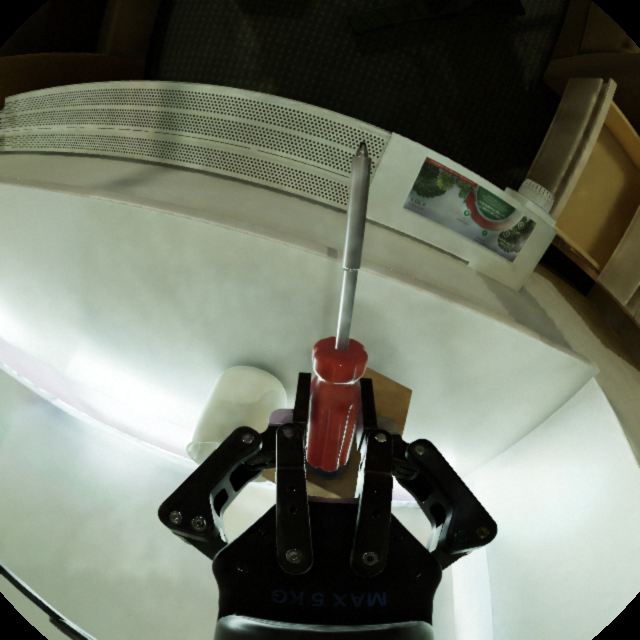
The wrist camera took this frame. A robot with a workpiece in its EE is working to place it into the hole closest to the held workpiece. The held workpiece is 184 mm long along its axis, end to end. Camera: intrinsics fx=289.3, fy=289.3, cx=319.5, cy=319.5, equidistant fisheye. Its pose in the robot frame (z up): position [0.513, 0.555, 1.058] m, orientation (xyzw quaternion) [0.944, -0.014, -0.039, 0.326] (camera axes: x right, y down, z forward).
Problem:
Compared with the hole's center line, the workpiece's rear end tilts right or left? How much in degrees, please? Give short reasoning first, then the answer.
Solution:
Leading end at (326, 456)
50 mm back along its center line: (334, 403)
If it were straight, that would be at (355, 421)
The difference has a component of 18.3 px left
At about 1.69 px/mm, that's 18.3 / 1.69 = 10.8 mm
Its rear end leans asin(10.8 / 50) = 12° that way, so its leading end points right
So: left, 12 deg
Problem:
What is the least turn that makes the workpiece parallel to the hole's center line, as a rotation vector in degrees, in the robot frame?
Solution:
[12, -4, -14]
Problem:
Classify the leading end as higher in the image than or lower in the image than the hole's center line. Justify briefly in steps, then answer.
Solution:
Leading end at (326, 456), hole at (325, 456)
Gap along the axis ≈ 4.0 mm
Pushed straight in, it lands at (324, 458)
Its miss has a component of 2.5 px down in the image
Scale that way ≈ 1.28 px/mm
Offset = 2.5 / 1.28 = 2.0 mm
So: lower
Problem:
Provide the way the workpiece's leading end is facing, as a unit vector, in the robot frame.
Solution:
[-0.11, -0.97, 0.22]
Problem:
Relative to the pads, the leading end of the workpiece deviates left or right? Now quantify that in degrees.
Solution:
left, 1 deg
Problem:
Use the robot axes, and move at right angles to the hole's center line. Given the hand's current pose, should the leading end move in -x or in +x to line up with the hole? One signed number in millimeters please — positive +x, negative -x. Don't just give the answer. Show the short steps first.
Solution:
Move right ≈ 0.4 mm, along [0.94, -0.34, -0.07]
Move down in the image ≈ -1.9 mm, along [0.06, -0.02, 1.00]
x: 0.4 × 0.94 + -1.9 × 0.06 = 0.3 mm
So: 0.3
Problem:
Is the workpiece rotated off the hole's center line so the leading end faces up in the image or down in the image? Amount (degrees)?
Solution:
down, 14 deg
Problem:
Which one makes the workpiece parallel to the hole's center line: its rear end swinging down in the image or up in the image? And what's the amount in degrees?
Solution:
down, 14 deg
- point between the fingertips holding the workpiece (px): (335, 386)
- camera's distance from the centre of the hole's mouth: 20.7 cm
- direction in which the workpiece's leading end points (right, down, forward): [-0.07, 0.90, 0.43]
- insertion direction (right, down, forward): [-0.30, 0.74, 0.61]
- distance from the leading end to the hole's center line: 2.0 mm
